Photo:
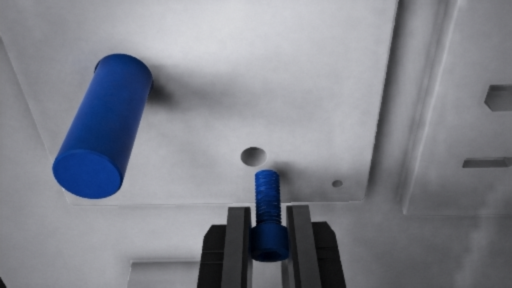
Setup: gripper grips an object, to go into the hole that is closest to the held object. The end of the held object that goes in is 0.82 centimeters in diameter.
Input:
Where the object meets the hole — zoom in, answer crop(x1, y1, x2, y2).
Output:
crop(190, 108, 370, 288)
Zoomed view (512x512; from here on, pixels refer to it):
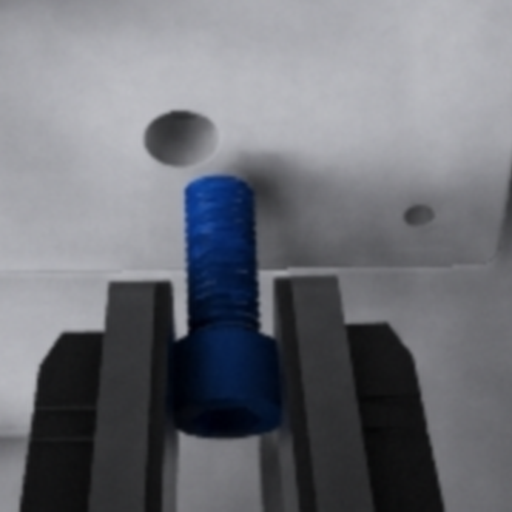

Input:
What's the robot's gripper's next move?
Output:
Swing the object's tail end 16° toward the camera, pivoting on its leading end. Move the object 4.3 mm left and 4.2 mm toward the camera. Then slide it straight in.

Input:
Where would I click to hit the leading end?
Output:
(219, 191)

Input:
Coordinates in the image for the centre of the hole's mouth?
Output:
(182, 140)

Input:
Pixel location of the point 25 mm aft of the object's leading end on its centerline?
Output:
(226, 391)

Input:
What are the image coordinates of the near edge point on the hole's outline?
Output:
(181, 111)

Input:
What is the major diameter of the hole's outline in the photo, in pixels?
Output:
74 px

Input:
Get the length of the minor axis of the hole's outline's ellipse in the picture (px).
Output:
55 px

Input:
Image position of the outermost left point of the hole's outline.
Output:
(144, 140)

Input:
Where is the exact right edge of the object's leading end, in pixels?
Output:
(254, 190)

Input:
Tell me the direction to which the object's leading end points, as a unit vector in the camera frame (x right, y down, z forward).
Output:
[-0.02, -0.84, 0.55]

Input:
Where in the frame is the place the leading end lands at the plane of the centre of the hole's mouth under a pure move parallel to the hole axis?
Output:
(218, 165)

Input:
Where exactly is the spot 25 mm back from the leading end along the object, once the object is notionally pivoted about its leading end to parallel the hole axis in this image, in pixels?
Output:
(222, 357)
